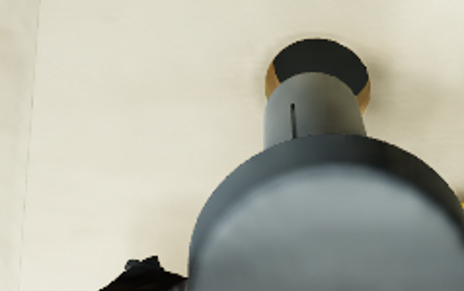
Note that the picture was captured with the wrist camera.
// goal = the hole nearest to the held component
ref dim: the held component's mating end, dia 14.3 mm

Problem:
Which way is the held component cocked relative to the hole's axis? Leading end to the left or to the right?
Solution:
Left

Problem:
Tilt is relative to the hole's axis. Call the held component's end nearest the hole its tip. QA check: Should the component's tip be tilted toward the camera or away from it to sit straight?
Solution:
The tip should be tilted 3° toward the camera.

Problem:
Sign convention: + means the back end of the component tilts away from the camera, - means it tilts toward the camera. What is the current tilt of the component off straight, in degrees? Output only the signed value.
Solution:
-3
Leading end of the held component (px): x=312, y=116
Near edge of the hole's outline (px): x=327, y=38
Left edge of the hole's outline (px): x=265, y=77
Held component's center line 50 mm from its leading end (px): x=333, y=284
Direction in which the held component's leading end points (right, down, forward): [-0.01, -0.41, 0.91]
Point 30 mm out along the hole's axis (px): x=300, y=173
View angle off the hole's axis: 23°
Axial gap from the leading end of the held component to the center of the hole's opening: 0.011 m
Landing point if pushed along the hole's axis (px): x=317, y=87
